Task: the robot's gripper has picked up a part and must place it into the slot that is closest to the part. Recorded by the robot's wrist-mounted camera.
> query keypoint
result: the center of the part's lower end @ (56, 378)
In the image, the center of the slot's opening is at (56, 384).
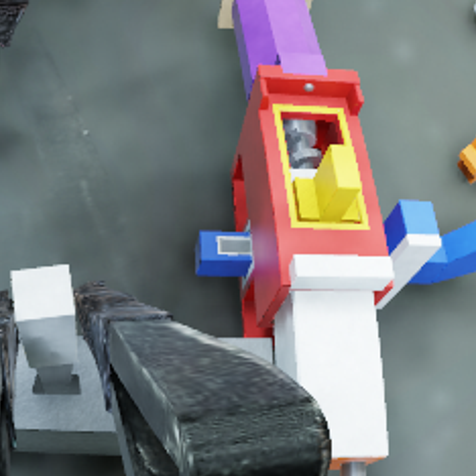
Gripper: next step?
Turn the part 9.6 deg clockwise, as seen from its back end. Move the part 2 mm toward the viewer. Then push it straight in.

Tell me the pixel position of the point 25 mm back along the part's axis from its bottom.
(52, 352)

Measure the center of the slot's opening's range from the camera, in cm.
20.0 cm

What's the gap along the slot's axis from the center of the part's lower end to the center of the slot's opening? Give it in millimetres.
0 mm

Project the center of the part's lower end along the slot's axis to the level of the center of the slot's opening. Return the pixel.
(56, 378)

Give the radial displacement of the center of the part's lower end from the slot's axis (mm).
2 mm

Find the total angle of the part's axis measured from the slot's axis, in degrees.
1.4 deg
